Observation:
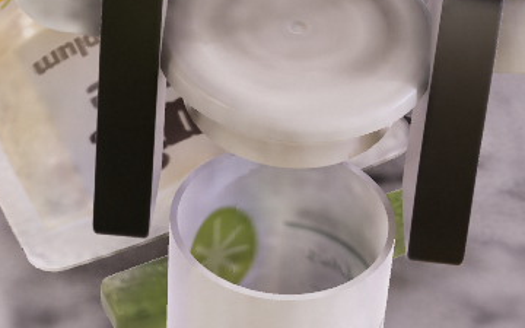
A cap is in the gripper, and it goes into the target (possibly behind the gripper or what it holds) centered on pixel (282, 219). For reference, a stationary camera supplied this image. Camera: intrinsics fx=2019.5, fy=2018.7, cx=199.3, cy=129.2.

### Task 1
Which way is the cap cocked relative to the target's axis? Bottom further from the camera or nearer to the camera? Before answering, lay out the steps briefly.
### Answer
Bottom at (289, 91)
10 mm back along its center line: (296, 32)
If it were straight, that would be at (294, 28)
The difference has a component of 3.1 px nearer to the camera
At about 4.97 px/mm, that's 3.1 / 4.97 = 0.6 mm
Its top leans asin(0.6 / 10) = 3° that way, so its bottom points further from the camera
=> Further
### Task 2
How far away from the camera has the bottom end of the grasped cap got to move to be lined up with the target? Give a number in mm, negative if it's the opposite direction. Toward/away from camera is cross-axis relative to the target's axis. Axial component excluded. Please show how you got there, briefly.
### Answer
Bottom at (289, 91), target at (282, 219)
Gap along the axis ≈ 19.1 mm
Pushed straight in, it lands at (281, 201)
Its miss has a component of 17.6 px further from the camera
Scale that way ≈ 5.15 px/mm
Offset = 17.6 / 5.15 = 3.4 mm
=> -3.4
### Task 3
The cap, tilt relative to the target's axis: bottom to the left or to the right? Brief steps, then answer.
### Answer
Bottom at (289, 91)
10 mm back along its center line: (296, 32)
If it were straight, that would be at (294, 28)
The difference has a component of 2.4 px to the right
At about 8.13 px/mm, that's 2.4 / 8.13 = 0.3 mm
Its top leans asin(0.3 / 10) = 2° that way, so its bottom points to the left
=> Left
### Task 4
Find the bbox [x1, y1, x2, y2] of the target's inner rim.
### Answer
[177, 150, 388, 294]
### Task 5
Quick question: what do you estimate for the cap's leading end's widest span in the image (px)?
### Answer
216 px
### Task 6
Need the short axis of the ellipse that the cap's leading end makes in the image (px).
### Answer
147 px
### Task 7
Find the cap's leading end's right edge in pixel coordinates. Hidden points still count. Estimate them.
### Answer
(397, 101)
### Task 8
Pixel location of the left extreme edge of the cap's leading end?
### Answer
(182, 81)
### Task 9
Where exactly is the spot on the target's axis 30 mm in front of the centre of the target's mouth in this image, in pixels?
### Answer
(295, 40)
